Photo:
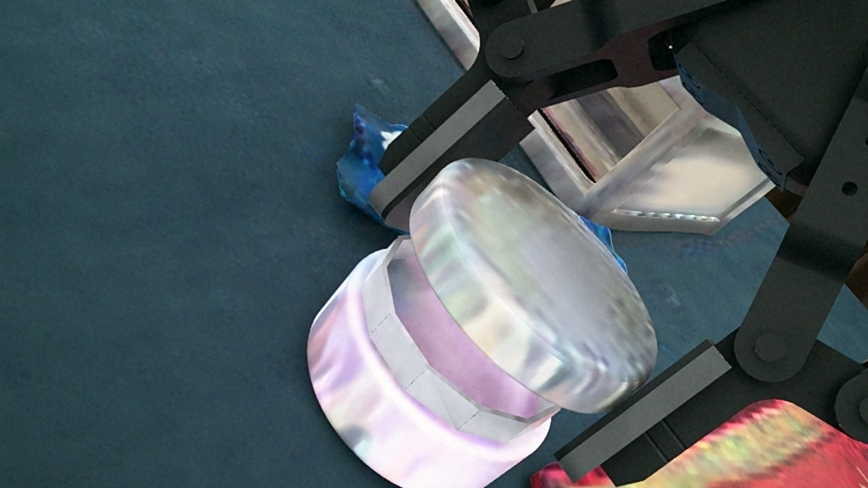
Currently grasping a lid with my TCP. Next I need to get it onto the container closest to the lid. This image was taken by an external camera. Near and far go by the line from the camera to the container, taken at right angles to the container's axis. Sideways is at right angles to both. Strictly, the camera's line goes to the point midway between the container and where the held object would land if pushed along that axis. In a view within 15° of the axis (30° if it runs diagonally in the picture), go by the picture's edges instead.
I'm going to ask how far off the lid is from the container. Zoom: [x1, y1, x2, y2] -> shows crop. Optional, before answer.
[260, 78, 670, 488]
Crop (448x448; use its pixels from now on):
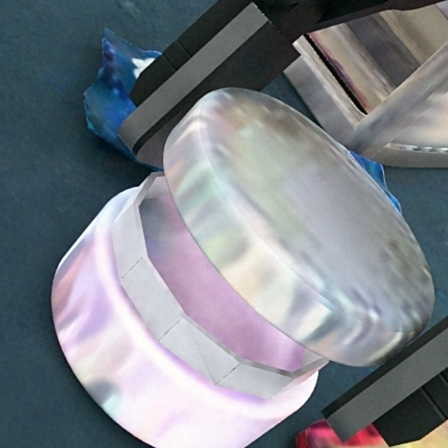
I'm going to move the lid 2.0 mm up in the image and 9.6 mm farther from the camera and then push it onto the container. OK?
Not yet. Tilt the lid's rear end 3° closer to the camera, pivoting on its leading end. Then make that move, and push it straight on.
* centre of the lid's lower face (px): x=287, y=233
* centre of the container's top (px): x=239, y=265
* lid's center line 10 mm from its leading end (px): x=322, y=200
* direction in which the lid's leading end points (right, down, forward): [-0.61, 0.64, 0.46]
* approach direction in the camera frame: [-0.59, 0.63, 0.50]
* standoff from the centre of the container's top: 18.6 mm
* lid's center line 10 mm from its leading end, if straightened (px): x=321, y=201
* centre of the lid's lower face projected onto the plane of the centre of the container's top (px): x=227, y=289
